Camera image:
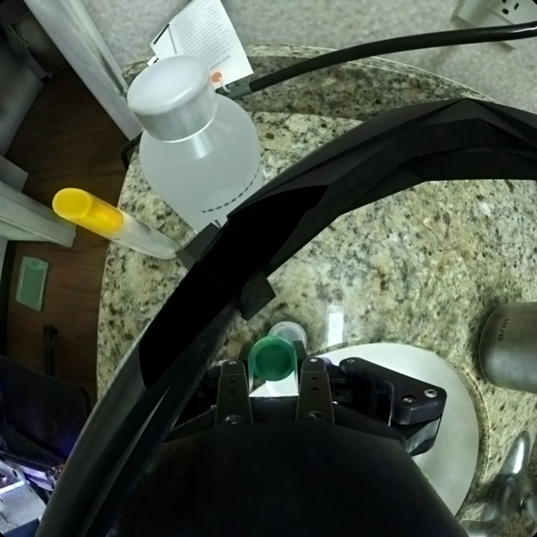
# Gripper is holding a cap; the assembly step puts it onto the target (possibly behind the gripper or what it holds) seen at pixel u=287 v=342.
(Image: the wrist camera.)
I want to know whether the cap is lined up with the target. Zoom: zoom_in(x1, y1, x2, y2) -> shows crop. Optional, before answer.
zoom_in(210, 300, 330, 420)
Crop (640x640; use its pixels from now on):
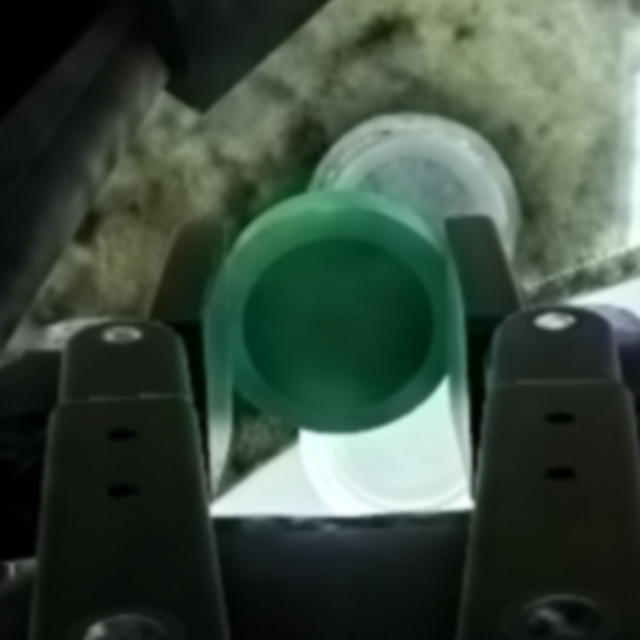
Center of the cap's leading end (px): x=337, y=301
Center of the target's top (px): x=412, y=224
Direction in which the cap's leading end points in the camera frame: [0.01, -0.02, 1.00]
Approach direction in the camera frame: [0.03, 0.17, 0.98]
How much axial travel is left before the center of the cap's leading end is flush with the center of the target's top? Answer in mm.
Can't tell exactly when looking along the axis: probably 3 to 24 mm. A side view would settle it.
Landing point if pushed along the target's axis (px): x=339, y=282
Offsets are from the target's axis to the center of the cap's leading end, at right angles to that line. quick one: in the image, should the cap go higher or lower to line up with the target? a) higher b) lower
a
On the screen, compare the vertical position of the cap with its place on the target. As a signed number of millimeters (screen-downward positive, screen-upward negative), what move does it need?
-8 mm
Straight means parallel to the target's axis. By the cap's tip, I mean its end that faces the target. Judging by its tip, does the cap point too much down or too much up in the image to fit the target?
up
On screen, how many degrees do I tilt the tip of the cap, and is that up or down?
11°, down
